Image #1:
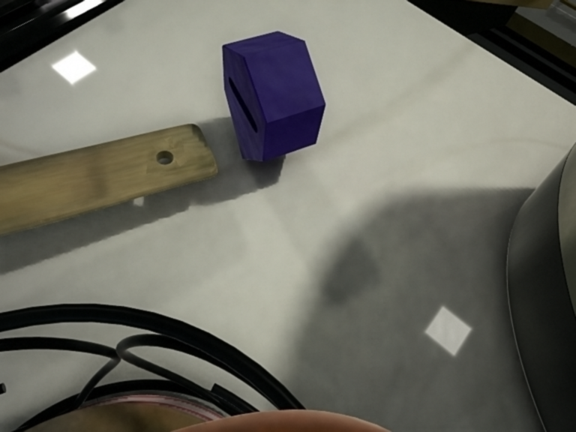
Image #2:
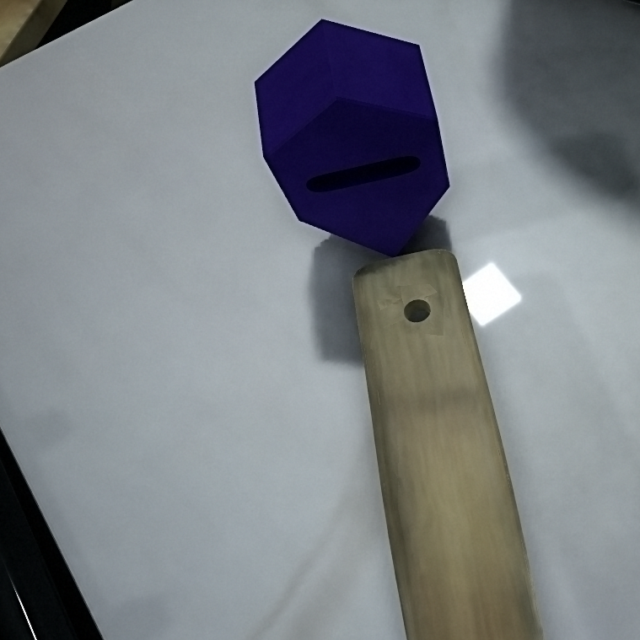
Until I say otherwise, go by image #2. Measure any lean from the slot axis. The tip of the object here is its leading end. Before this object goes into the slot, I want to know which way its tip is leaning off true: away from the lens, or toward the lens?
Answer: Away from the lens
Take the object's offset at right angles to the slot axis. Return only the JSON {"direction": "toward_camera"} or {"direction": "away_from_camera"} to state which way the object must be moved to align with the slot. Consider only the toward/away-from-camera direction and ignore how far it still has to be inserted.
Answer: {"direction": "toward_camera"}
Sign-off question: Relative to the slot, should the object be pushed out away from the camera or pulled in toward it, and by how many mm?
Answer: In toward the camera, 14 mm
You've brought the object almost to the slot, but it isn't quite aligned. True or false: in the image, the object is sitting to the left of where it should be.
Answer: False
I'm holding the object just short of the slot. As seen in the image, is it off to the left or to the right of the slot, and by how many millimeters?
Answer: To the right, 5 mm
